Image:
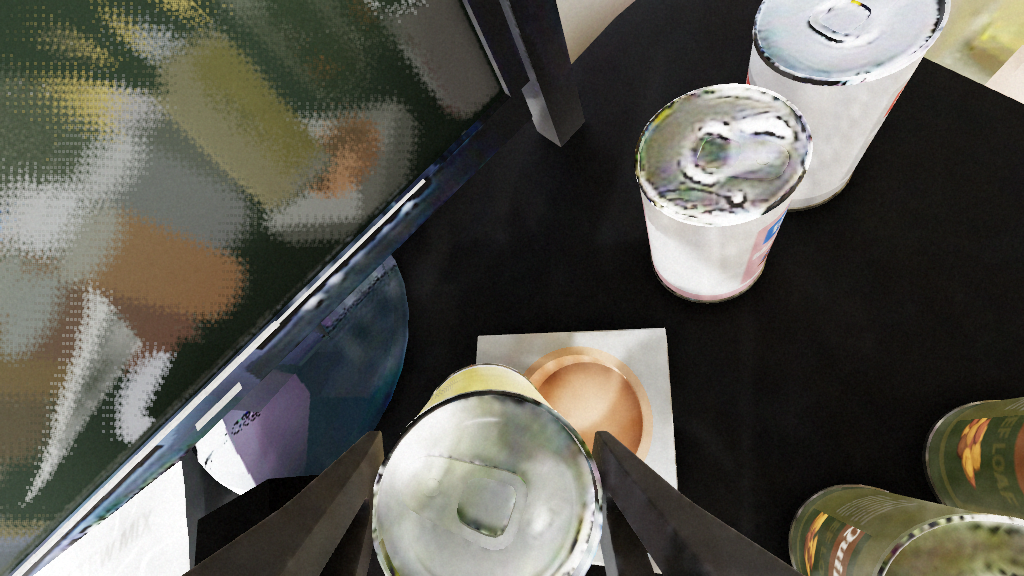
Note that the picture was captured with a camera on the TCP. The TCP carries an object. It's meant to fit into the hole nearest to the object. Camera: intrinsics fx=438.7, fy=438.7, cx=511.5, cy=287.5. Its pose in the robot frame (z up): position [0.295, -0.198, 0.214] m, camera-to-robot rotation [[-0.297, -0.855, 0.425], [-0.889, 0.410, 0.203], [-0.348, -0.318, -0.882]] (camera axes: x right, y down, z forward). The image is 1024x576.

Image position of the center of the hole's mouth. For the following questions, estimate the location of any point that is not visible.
[576, 418]
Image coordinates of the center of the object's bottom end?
[486, 425]
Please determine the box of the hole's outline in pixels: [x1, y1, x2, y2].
[516, 354, 643, 488]
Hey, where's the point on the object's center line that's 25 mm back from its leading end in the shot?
[486, 440]
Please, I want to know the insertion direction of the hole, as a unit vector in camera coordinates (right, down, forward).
[0.35, 0.32, 0.88]
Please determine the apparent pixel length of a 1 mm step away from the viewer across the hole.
2.2
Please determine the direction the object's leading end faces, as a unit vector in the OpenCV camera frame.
[-0.06, 0.10, 0.99]
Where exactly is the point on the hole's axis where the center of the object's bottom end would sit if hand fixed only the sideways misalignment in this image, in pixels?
[565, 415]
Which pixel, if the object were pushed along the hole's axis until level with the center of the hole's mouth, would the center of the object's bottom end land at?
[503, 427]
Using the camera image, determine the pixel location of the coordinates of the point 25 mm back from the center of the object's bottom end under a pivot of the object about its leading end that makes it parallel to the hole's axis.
[459, 423]
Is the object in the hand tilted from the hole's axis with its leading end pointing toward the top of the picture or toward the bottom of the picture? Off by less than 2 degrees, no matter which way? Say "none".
up
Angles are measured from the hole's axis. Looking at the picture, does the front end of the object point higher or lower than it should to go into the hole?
higher
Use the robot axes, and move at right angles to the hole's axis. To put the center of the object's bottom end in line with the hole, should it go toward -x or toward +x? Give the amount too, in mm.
-x, 8 mm
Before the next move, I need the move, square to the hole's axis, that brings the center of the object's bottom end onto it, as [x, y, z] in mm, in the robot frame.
[-7.8, -33.9, 0.0]
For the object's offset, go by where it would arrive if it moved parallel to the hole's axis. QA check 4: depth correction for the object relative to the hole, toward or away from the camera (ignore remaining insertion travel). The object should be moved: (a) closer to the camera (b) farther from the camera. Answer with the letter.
a
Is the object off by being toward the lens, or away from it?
Away from the lens, 34 mm.
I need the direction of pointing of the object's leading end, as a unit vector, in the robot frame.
[0.36, 0.30, -0.88]
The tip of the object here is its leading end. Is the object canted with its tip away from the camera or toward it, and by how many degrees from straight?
Tip away from the camera, 26°
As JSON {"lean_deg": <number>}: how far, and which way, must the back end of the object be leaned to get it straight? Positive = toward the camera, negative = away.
{"lean_deg": -26}
